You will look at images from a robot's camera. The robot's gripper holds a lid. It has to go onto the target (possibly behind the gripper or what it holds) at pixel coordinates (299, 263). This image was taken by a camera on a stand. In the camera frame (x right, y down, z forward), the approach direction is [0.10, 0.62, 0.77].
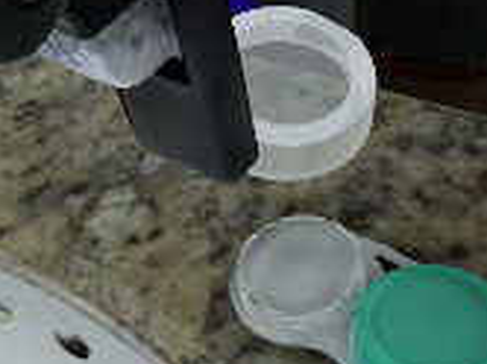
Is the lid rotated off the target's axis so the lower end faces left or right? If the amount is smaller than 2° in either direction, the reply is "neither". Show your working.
Lower end at [282, 105]
10 mm back along its center line: [286, 65]
If it were straight, that would be at [276, 57]
The difference has a component of 8.8 px right
At about 6.13 px/mm, that's 8.8 / 6.13 = 1.4 mm
Its upper end leans asin(1.4 / 10) = 8° that way, so its lower end points left
Answer: Left
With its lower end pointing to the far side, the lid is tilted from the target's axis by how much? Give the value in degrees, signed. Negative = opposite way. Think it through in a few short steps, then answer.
If it were straight, the lid would be seen about 50° from end-on
It's seen about 39° from end-on
Its upper end leans 50 - 39 = 11° to the near side, so its lower end points to the far side
Answer: 11
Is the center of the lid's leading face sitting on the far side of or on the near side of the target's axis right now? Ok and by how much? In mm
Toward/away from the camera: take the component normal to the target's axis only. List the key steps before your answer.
Lower end at [282, 105], target at [299, 263]
Gap along the axis ≈ 36.9 mm
Pushed straight on, it lands at [298, 237]
Its miss has a component of 25.8 px to the far side
Scale that way ≈ 3.7 px/mm
Offset = 25.8 / 3.7 = 7.0 mm
Answer: Far side, 7.0 mm
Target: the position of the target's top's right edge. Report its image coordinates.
[364, 255]
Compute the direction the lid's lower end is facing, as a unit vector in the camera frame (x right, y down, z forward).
[-0.06, 0.47, 0.88]
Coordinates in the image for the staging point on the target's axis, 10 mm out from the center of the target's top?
[295, 233]
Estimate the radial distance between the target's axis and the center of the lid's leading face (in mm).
7.0 mm
